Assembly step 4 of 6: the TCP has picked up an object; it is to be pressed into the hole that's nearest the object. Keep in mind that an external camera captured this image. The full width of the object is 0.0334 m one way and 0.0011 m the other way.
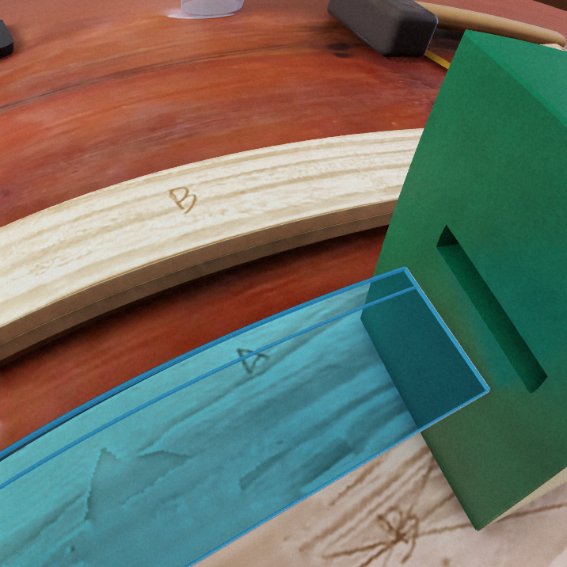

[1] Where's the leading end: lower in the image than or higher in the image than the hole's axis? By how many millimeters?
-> lower, 2 mm
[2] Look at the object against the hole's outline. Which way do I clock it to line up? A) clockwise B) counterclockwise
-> B
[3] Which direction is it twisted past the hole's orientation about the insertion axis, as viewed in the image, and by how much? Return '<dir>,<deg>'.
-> clockwise,6
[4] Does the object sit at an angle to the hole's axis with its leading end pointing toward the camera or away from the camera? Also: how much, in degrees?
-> away, 3°
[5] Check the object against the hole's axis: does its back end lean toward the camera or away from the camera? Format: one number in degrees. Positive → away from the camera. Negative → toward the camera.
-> -3
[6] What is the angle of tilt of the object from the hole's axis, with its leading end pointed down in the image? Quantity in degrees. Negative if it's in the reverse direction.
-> -8
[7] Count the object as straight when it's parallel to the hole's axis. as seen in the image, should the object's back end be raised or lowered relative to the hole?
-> it should be raised.
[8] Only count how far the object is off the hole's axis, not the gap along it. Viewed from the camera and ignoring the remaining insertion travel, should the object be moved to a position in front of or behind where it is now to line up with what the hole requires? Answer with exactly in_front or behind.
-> in_front
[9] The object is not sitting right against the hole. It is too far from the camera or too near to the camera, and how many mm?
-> Too far from the camera, by 11 mm.
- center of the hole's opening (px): (486, 304)
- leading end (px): (446, 325)
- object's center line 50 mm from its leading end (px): (222, 432)
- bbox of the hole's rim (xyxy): [435, 223, 548, 395]
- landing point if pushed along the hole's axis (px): (457, 322)
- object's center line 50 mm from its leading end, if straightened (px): (207, 395)
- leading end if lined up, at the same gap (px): (474, 306)
